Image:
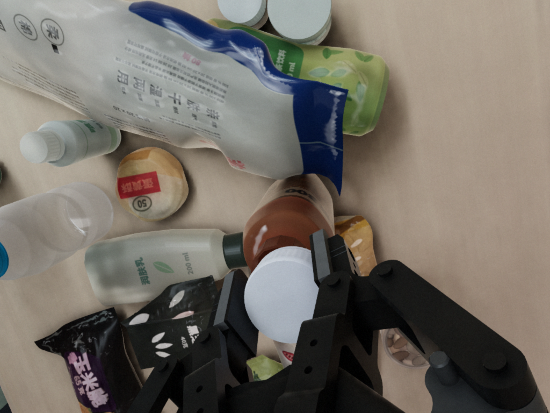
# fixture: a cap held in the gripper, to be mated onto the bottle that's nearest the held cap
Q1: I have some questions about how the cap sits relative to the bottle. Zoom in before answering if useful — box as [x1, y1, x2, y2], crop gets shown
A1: [190, 180, 390, 380]
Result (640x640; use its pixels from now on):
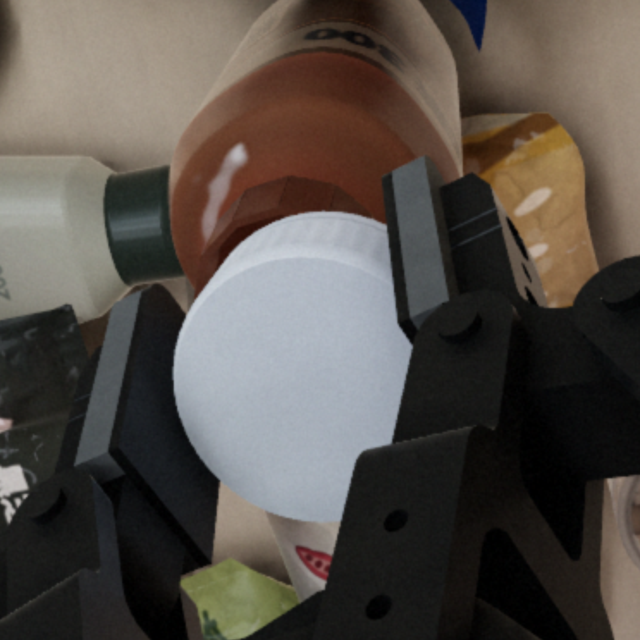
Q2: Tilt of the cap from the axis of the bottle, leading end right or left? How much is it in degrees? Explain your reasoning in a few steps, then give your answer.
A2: Leading end at x=333, y=336
20 mm back along its center line: x=311, y=389
If it were straight, that would be at x=321, y=401
The difference has a component of 12.5 px left
At about 7.6 px/mm, that's 12.5 / 7.6 = 1.6 mm
Its back end leans asin(1.6 / 20) = 5° that way, so its leading end points right
Answer: right, 5 degrees
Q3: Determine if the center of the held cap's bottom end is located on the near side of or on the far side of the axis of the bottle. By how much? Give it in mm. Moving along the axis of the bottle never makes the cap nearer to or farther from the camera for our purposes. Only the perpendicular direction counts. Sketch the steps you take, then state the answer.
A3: Leading end at x=333, y=336, bottle at x=287, y=297
Gap along the axis ≈ 33.6 mm
Pushed straight on, it lands at x=349, y=251
Its miss has a component of 59.7 px to the near side
Scale that way ≈ 5.39 px/mm
Offset = 59.7 / 5.39 = 11.1 mm
Answer: near side, 11.1 mm
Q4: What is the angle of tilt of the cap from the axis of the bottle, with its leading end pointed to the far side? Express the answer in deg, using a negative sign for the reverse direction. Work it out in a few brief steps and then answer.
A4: Leading end at x=333, y=336
20 mm back along its center line: x=311, y=389
If it were straight, that would be at x=321, y=401
The difference has a component of 9.1 px to the near side
At about 6.83 px/mm, that's 9.1 / 6.83 = 1.3 mm
Its back end leans asin(1.3 / 20) = 4° that way, so its leading end points to the far side
Answer: 4
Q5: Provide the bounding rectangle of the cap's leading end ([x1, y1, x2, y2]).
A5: [206, 208, 466, 460]
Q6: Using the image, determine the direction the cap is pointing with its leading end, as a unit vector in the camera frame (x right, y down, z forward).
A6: [0.19, -0.17, 0.97]
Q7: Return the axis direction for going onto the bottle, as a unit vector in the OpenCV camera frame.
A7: [0.13, -0.25, 0.96]
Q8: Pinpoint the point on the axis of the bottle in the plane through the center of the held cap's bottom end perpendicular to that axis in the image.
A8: x=261, y=388
